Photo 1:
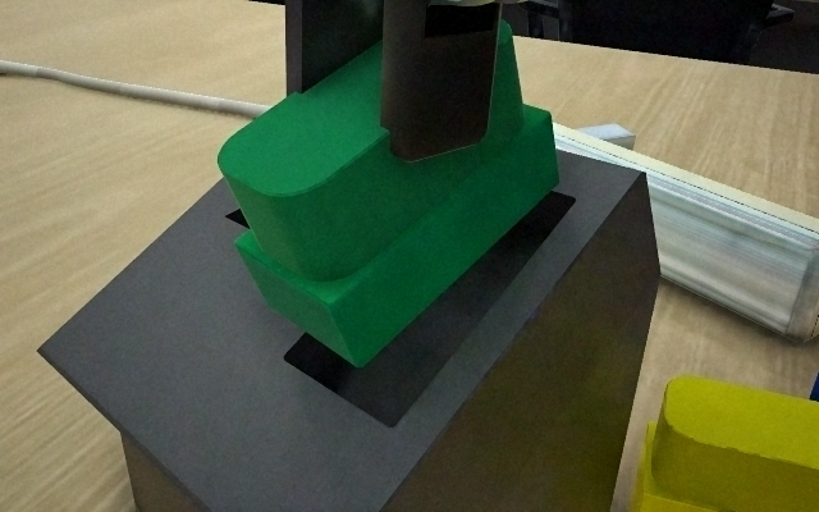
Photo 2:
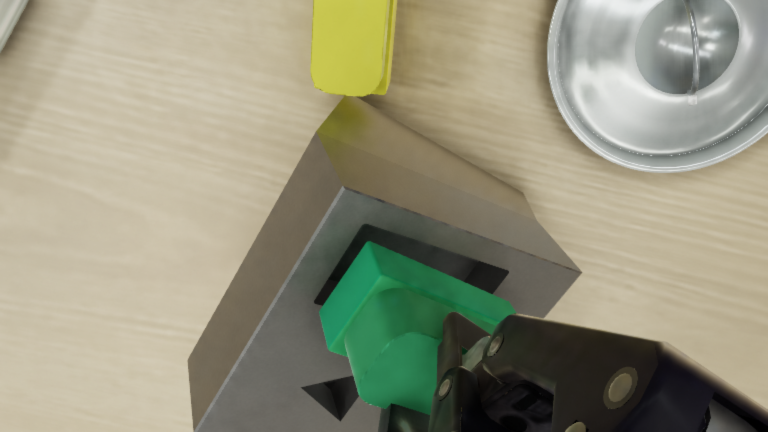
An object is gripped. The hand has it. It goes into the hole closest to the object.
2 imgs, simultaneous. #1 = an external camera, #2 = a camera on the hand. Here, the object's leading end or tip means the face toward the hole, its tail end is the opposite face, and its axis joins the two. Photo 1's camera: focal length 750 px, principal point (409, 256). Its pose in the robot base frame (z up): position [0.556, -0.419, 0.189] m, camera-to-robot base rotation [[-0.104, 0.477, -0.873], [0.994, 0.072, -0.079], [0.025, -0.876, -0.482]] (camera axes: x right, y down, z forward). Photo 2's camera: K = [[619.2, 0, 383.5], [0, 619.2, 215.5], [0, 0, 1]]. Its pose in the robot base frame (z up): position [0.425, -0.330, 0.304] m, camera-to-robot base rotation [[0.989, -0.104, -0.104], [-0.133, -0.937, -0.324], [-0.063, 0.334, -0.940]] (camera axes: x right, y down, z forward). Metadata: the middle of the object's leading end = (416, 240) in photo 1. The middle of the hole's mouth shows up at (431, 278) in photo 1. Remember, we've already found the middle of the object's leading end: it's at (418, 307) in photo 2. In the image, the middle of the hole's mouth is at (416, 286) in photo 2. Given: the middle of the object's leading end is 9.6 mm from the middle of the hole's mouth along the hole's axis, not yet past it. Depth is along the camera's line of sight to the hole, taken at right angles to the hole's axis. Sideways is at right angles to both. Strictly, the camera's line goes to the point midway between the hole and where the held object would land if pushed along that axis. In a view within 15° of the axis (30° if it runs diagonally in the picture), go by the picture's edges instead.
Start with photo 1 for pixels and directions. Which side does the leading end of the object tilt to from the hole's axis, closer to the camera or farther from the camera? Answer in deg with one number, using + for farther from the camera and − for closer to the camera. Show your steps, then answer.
If it were straight, the object would be seen about 47° from end-on
It's seen about 49° from end-on
Its tail end leans 49 - 47 = 2° farther from the camera, so its leading end points closer to the camera
Answer: -2

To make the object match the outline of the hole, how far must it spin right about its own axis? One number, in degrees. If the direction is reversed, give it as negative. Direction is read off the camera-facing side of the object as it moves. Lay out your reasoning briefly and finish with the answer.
Across its leading end, its midline runs from (309, 334) to (507, 160)
Matched to the hole, that would run from (314, 338) to (502, 158)
So it's rolled about 3° left
Answer: 3

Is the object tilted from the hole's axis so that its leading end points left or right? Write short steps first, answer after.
Leading end at (416, 240)
30 mm back along its center line: (380, 128)
If it were straight, that would be at (366, 136)
The difference has a component of 16.9 px right
At about 5.24 px/mm, that's 16.9 / 5.24 = 3.2 mm
Its tail end leans asin(3.2 / 30) = 6° that way, so its leading end points left
Answer: left

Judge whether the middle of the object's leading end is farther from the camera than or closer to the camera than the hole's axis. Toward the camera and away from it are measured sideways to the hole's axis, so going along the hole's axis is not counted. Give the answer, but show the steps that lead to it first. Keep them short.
Photo 1: leading end at (416, 240), hole at (431, 278)
Photo 2: leading end at (418, 307), hole at (416, 286)
Let g be the gap along the axis, d the offset away from photo 1's camera, and s the offset to the right in photo 1
s ≈ 0.7 mm
In photo 1 it looks 8.7 mm out along the axis: 0.7 g + 0.72 d = 8.7
In photo 2 it looks -2.8 mm across the axis (right is positive): -1.0 d - 0.08 s = -2.8
Solving: g = 9.6 mm, d = 2.7 mm
Answer: farther
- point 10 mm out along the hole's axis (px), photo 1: (416, 248)
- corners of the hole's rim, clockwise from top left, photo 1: (460, 162), (578, 198), (392, 430), (281, 358)
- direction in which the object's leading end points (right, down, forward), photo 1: [0.23, 0.71, 0.67]
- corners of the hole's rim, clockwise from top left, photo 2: (363, 222), (510, 271), (458, 337), (312, 303)
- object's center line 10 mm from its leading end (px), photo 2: (427, 326)
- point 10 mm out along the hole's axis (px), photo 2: (426, 305)
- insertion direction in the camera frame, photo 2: [-0.31, -0.56, 0.77]
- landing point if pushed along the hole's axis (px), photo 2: (409, 289)
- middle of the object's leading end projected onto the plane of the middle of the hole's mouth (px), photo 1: (429, 269)
